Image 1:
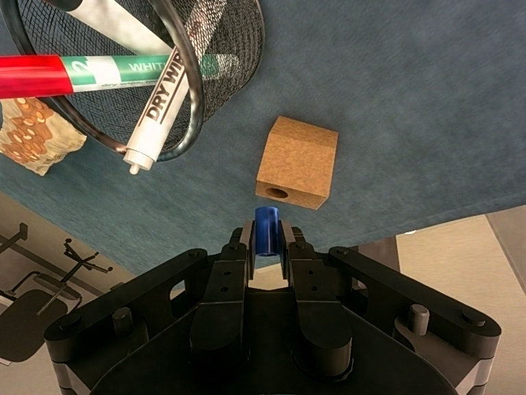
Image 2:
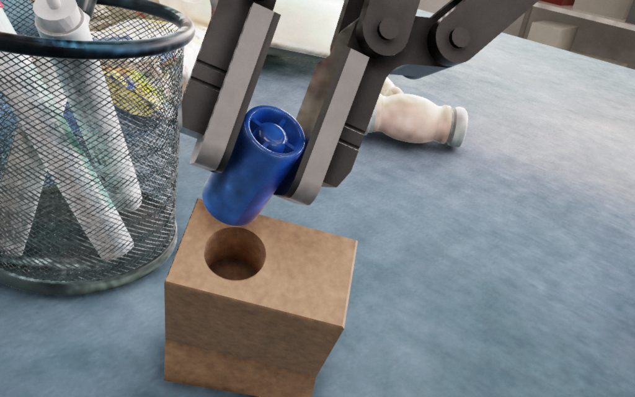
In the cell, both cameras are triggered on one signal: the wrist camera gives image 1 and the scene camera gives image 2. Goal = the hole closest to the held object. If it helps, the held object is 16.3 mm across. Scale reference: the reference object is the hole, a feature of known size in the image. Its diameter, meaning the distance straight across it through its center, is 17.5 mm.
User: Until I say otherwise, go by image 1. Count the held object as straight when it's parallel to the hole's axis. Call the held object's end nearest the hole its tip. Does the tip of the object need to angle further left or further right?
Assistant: Further right
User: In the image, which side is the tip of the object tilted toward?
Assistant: Left
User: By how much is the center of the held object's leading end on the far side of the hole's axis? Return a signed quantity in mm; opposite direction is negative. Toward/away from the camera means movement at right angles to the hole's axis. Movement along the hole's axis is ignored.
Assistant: -5.8
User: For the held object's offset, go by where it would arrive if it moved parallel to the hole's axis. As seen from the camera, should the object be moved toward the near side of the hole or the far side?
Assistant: far
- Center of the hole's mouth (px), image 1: [276, 193]
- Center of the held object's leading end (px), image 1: [266, 210]
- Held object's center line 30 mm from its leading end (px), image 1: [267, 254]
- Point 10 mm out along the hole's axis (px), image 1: [273, 205]
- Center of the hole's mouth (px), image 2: [235, 252]
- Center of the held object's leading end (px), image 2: [231, 199]
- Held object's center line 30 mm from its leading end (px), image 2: [275, 131]
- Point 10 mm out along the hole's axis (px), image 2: [238, 233]
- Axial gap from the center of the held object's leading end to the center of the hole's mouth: 16.2 mm
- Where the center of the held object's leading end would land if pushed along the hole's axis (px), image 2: [226, 232]
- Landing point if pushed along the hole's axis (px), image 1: [271, 189]
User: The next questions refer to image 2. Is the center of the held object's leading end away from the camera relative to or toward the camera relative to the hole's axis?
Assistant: Away
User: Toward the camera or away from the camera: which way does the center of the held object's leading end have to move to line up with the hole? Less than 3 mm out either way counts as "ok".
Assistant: Toward
